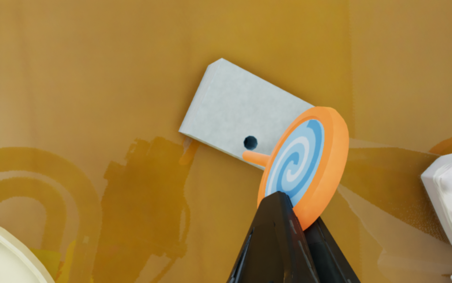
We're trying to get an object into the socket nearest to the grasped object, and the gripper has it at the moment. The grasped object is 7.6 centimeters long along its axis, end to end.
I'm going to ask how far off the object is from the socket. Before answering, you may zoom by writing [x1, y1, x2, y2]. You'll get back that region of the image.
[200, 100, 300, 200]
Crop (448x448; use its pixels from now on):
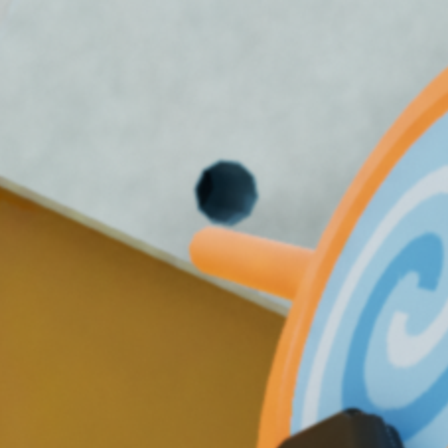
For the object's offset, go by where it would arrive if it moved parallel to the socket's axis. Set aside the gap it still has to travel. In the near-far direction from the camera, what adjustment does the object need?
Move it farther from the camera.
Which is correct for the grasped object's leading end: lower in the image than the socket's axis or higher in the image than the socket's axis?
lower
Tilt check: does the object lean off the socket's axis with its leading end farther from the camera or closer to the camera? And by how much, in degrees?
0°
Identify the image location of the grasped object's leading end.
[207, 249]
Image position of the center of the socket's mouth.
[226, 192]
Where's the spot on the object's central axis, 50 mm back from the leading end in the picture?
[416, 306]
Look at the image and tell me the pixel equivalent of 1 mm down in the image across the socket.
9.7
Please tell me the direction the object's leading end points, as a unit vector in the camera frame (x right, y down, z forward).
[-0.25, -0.05, 0.97]
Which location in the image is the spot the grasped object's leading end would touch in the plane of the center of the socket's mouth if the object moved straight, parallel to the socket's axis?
[179, 240]
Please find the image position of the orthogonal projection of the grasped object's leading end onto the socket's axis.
[257, 199]
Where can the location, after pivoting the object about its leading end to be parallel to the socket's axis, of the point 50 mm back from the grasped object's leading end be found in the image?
[418, 314]
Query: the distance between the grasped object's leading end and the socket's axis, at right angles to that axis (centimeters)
0.70 cm
